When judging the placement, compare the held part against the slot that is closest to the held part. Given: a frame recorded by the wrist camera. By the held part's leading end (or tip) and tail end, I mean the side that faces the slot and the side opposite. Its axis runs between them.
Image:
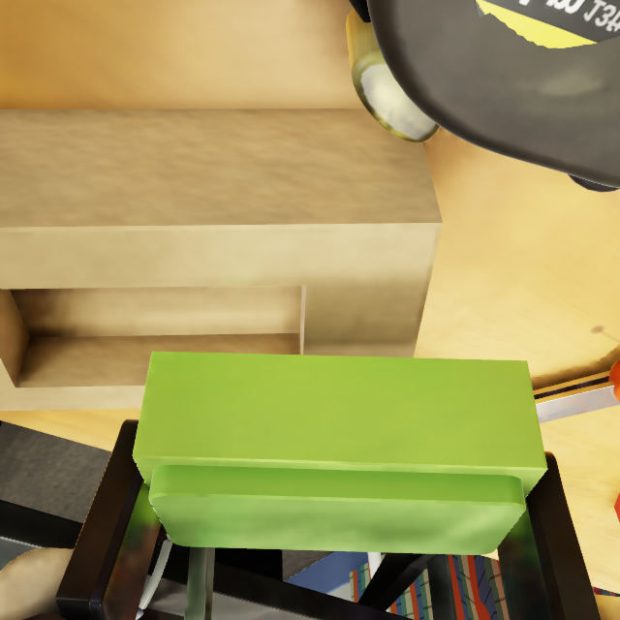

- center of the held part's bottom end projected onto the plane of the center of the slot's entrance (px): [329, 322]
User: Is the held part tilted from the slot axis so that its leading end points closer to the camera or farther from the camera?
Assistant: closer
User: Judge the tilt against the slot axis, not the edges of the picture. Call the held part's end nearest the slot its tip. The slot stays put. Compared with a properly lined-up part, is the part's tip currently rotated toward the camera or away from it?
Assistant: The tip is rotated 6° toward the camera.
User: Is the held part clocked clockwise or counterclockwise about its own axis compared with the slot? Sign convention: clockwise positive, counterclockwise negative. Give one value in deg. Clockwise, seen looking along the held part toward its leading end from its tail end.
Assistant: -1
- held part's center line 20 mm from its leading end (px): [333, 503]
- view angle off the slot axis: 52°
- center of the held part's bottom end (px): [334, 399]
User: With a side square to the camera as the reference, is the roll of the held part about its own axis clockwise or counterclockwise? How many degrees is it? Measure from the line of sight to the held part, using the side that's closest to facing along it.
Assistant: clockwise, 2°
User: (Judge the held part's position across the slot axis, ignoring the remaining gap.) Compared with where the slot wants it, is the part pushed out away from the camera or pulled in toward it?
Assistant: Pulled in
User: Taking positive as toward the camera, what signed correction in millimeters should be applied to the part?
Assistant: -7.9 mm
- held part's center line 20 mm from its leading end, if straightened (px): [342, 499]
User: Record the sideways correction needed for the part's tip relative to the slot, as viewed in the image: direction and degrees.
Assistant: Left, 3°
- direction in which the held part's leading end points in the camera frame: [0.03, -0.81, 0.58]
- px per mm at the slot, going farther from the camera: 3.0
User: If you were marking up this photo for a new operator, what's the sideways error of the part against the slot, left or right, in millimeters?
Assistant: Right, 36.8 mm
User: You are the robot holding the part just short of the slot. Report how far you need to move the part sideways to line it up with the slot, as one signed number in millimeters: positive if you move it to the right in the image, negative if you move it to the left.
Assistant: -36.8 mm
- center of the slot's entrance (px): [149, 340]
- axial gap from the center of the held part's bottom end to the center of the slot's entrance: 18.9 mm
